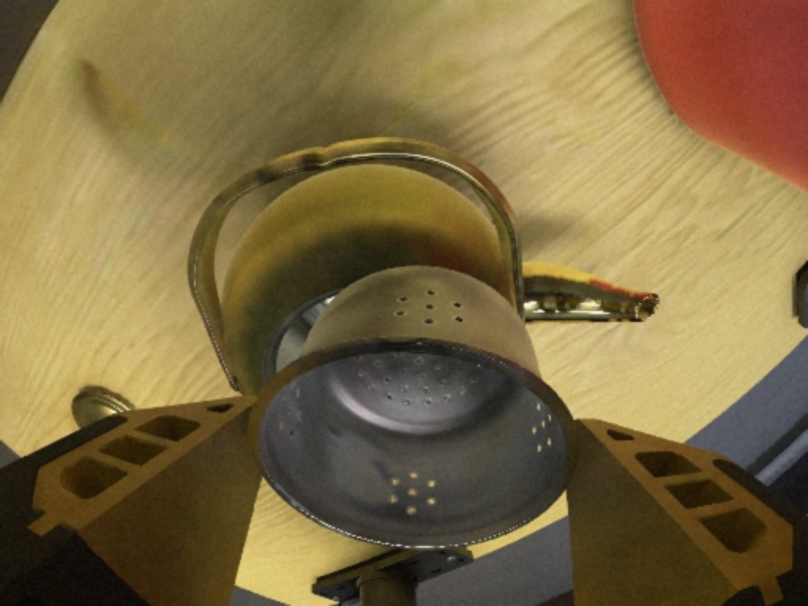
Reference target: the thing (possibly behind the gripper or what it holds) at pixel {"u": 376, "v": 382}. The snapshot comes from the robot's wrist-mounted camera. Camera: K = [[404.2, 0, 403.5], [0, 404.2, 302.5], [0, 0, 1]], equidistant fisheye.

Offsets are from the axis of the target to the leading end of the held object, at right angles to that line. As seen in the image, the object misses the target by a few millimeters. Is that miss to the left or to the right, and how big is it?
To the right, 15.1 mm
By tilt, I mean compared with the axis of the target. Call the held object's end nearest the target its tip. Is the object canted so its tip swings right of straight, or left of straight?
Right
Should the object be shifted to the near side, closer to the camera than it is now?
No
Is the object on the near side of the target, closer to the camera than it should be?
Yes
